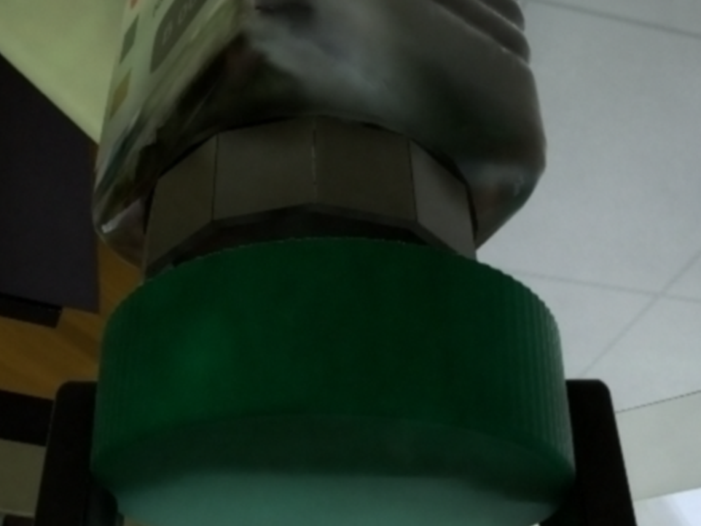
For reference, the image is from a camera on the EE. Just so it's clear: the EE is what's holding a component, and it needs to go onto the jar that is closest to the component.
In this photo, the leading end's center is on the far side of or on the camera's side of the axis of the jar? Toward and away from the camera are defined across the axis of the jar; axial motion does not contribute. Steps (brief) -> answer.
Leading end at (328, 362), jar at (310, 323)
Gap along the axis ≈ 15.8 mm
Pushed straight on, it lands at (326, 278)
Its miss has a component of 44.4 px towards the camera
Scale that way ≈ 3.58 px/mm
Offset = 44.4 / 3.58 = 12.4 mm
Answer: camera's side
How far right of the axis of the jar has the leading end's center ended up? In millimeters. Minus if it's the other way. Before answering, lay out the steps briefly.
Leading end at (328, 362), jar at (310, 323)
Gap along the axis ≈ 15.8 mm
Pushed straight on, it lands at (326, 278)
Its miss has a component of 17.0 px right
Scale that way ≈ 6.04 px/mm
Offset = 17.0 / 6.04 = 2.8 mm
Answer: 2.8
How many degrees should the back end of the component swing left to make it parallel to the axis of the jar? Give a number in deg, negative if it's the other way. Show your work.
Leading end at (328, 362)
20 mm back along its center line: (330, 492)
If it were straight, that would be at (332, 486)
The difference has a component of 2.0 px left
At about 7.28 px/mm, that's 2.0 / 7.28 = 0.3 mm
Its back end leans asin(0.3 / 20) = 1° that way, so its leading end points right
Answer: -1
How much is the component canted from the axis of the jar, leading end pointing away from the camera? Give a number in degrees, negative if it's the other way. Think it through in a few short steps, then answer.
Leading end at (328, 362)
20 mm back along its center line: (330, 492)
If it were straight, that would be at (332, 486)
The difference has a component of 6.4 px away from the camera
At about 3.03 px/mm, that's 6.4 / 3.03 = 2.1 mm
Its back end leans asin(2.1 / 20) = 6° that way, so its leading end points towards the camera
Answer: -6
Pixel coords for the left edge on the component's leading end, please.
(107, 364)
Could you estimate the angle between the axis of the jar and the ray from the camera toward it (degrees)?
55°
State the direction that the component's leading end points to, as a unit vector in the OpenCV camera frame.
[0.01, -0.88, 0.48]
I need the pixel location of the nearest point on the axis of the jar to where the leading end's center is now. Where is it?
(311, 404)
